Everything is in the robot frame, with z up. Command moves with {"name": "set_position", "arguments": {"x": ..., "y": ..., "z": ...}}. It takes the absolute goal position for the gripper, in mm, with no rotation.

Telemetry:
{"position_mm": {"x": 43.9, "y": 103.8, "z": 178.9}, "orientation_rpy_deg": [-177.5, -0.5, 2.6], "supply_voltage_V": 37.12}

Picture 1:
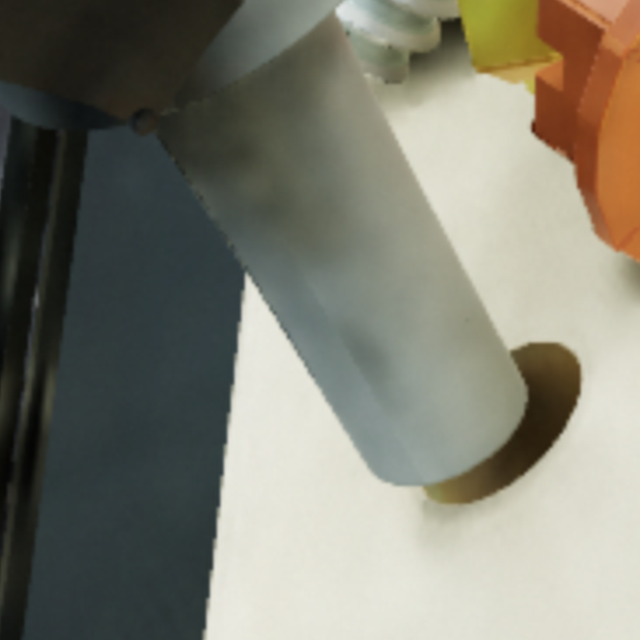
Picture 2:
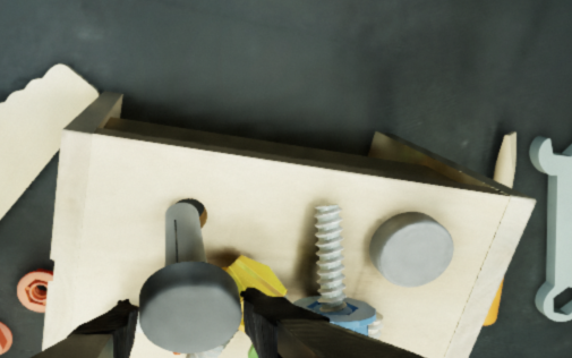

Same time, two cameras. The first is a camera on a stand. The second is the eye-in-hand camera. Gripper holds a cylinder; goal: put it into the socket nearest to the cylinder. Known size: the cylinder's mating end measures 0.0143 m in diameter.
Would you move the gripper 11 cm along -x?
{"name": "set_position", "arguments": {"x": -66.1, "y": 103.8, "z": 178.9}}

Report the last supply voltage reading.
37.12 V
